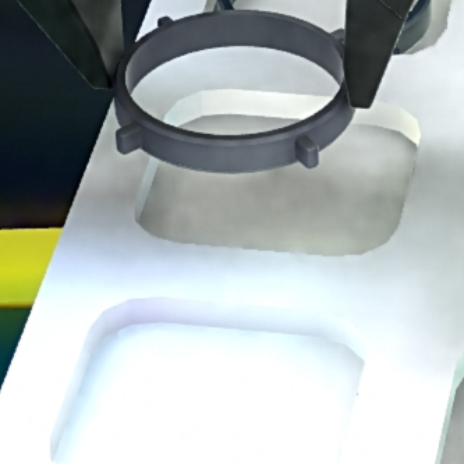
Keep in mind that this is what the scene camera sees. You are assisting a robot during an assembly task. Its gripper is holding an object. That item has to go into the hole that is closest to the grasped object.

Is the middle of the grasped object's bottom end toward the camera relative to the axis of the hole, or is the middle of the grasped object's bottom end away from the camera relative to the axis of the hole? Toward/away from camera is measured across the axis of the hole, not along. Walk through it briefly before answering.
Lower end at x=236, y=105, hole at x=278, y=169
Gap along the axis ≈ 18.0 mm
Pushed straight in, it lands at x=239, y=181
Its miss has a component of 9.8 px toward the camera
Scale that way ≈ 2.99 px/mm
Offset = 9.8 / 2.99 = 3.3 mm
=> toward
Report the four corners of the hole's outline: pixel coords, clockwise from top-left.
x=176, y=84, x=429, y=105, x=391, y=262, x=118, y=238
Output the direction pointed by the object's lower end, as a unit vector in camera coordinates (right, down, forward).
[0.00, 0.81, 0.58]
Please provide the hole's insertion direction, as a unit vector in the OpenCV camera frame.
[0.01, 0.81, 0.59]
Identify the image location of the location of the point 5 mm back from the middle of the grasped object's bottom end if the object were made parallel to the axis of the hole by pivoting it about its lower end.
x=235, y=83
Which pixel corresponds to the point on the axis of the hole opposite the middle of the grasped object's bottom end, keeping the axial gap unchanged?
x=276, y=94
